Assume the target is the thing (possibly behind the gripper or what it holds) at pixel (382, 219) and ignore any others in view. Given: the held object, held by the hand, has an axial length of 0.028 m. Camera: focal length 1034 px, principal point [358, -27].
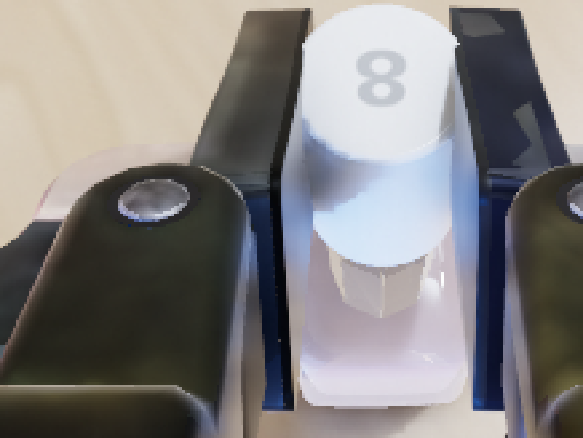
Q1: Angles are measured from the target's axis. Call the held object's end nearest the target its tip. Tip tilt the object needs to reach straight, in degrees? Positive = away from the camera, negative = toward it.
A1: +5°

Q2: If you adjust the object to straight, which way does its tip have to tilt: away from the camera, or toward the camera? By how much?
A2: Away from the camera, 5 degrees

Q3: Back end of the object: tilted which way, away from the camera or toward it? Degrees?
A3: Away from the camera, 5°

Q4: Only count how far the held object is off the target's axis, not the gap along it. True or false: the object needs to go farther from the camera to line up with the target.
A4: False

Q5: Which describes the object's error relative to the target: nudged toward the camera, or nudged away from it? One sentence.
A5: It's nudged away from the camera.

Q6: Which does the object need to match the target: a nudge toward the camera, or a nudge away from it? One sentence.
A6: It needs a nudge toward the camera.
